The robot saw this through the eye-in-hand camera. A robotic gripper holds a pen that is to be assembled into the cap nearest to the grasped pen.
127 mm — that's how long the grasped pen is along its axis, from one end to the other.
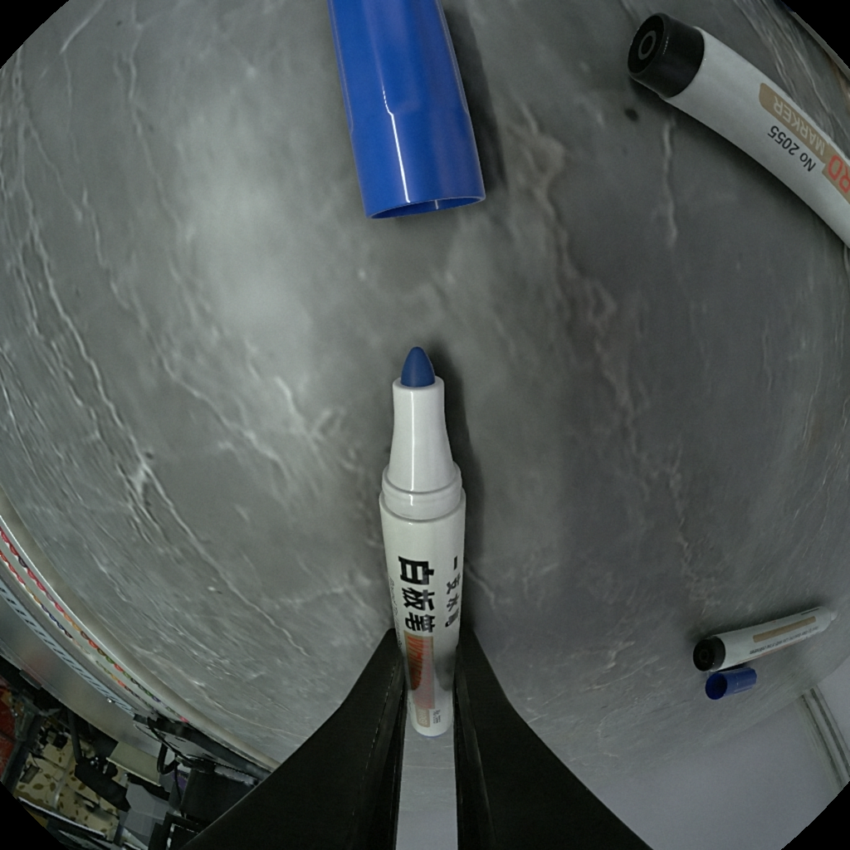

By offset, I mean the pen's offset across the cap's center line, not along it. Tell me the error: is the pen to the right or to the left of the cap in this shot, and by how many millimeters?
To the left, 4.1 millimeters

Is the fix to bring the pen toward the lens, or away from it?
Toward the lens, 2.1 mm.

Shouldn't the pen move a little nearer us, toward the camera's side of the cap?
Yes

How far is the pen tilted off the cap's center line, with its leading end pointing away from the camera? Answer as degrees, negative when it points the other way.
0.6

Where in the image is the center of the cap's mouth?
[425, 207]

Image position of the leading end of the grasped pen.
[416, 346]

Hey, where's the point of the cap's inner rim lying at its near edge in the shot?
[427, 201]

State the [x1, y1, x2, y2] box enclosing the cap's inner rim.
[373, 198, 478, 218]

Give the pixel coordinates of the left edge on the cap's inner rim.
[373, 217]

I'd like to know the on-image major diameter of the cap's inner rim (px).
105 px

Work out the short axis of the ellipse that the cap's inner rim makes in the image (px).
10 px

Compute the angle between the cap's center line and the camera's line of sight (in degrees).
84.3°

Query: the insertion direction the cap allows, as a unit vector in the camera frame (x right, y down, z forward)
[-0.17, -0.88, -0.44]

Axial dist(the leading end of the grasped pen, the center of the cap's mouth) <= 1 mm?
No

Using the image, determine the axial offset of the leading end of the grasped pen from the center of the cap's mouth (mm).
17.3 mm

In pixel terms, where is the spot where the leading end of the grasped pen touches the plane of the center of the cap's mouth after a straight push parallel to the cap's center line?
[391, 215]

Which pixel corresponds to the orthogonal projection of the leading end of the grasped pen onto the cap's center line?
[449, 345]

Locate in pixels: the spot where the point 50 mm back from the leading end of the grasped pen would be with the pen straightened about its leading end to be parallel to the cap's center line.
[462, 593]

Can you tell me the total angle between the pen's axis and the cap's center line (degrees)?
8.3°
